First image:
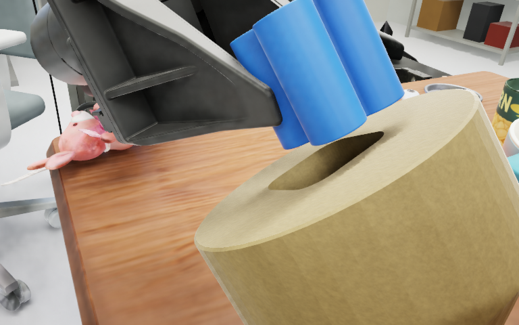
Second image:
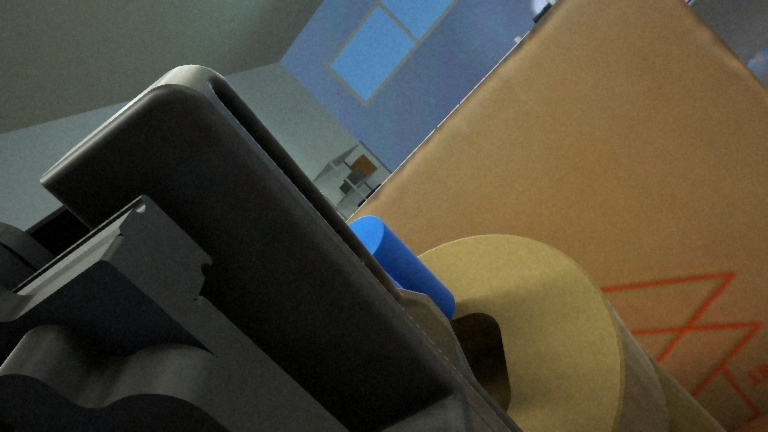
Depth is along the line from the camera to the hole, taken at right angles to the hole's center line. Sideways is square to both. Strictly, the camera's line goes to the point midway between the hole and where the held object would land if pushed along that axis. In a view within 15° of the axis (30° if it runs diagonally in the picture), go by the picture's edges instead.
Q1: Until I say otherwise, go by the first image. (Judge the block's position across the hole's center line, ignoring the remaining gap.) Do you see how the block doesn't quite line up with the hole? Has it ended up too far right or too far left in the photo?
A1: It's ended up too far right.
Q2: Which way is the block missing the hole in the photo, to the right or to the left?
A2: It's missing it to the right.
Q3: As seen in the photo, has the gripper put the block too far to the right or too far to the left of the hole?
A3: It has put it too far to the right.
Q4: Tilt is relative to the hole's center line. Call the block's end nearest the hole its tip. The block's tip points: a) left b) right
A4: a
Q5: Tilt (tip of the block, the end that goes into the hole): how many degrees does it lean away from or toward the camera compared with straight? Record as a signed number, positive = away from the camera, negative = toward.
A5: 2°
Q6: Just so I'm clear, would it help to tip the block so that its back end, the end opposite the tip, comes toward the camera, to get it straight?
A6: No
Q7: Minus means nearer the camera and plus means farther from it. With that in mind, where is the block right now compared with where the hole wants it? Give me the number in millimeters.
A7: -3.4 mm
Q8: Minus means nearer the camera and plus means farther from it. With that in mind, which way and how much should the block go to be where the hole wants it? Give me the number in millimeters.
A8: +3.4 mm
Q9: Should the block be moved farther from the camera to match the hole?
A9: Yes
